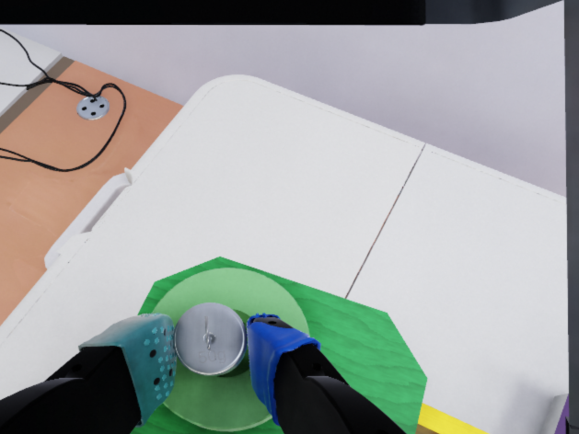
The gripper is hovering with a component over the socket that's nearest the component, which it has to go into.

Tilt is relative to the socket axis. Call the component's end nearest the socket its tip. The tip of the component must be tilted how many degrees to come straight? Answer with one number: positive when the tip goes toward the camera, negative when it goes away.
+11°

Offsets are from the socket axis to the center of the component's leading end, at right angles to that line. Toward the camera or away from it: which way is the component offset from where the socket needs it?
Toward

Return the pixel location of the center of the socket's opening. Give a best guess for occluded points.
[226, 341]

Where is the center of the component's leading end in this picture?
[214, 342]

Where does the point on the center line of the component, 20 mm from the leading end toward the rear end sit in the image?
[207, 336]

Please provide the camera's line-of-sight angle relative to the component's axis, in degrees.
8°

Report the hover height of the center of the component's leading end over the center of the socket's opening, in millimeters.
10.3 mm

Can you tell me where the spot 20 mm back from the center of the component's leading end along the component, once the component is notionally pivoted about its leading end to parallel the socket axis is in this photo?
[207, 324]

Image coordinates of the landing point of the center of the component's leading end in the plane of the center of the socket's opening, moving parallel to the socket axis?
[216, 350]

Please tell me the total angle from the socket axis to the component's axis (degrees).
12°
